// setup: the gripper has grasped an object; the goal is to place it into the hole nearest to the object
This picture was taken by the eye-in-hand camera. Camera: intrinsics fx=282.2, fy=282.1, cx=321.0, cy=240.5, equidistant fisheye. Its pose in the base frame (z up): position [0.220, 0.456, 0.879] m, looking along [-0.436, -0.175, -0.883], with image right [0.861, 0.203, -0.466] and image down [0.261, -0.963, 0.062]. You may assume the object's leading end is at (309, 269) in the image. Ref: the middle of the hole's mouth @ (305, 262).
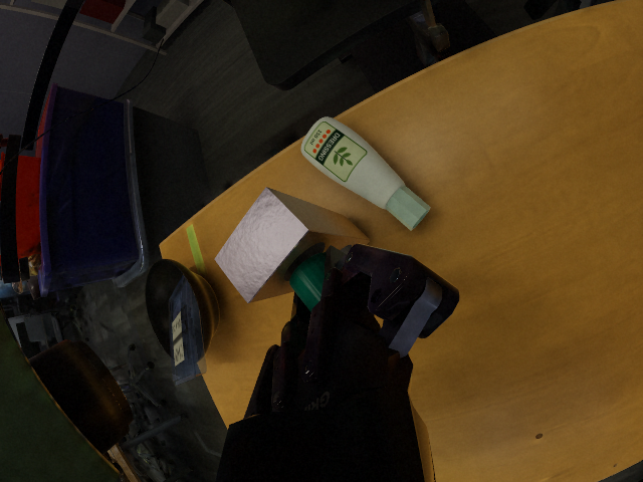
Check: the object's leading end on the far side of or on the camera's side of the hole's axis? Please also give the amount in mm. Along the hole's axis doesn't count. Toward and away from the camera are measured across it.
Hard to tell from this view: somewhere between 0.0 mm and 11.0 mm to the far side. A closer look or another angle would help.

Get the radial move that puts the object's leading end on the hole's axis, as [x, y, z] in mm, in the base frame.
[0.8, 1.5, 1.3]

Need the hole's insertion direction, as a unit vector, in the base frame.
[-0.89, 0.46, 0.00]

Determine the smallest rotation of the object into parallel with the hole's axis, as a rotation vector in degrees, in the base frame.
[4, 8, 0]

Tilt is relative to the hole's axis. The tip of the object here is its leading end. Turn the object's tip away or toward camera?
toward

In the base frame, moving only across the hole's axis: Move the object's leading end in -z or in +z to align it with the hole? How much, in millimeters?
+z, 1.3 mm

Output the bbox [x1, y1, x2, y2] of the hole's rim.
[283, 242, 325, 281]

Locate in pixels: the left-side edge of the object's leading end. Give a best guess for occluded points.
(290, 284)

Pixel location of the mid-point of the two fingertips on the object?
(324, 274)

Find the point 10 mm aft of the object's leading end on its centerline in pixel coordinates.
(318, 279)

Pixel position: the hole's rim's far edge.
(310, 267)

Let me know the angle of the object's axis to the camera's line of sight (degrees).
67°

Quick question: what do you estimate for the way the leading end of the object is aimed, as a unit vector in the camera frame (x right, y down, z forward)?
[-0.59, -0.68, 0.44]

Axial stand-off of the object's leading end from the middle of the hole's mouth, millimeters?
5.2 mm

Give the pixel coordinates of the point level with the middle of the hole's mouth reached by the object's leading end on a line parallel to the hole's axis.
(304, 263)

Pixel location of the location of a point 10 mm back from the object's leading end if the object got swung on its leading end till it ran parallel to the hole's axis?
(319, 279)
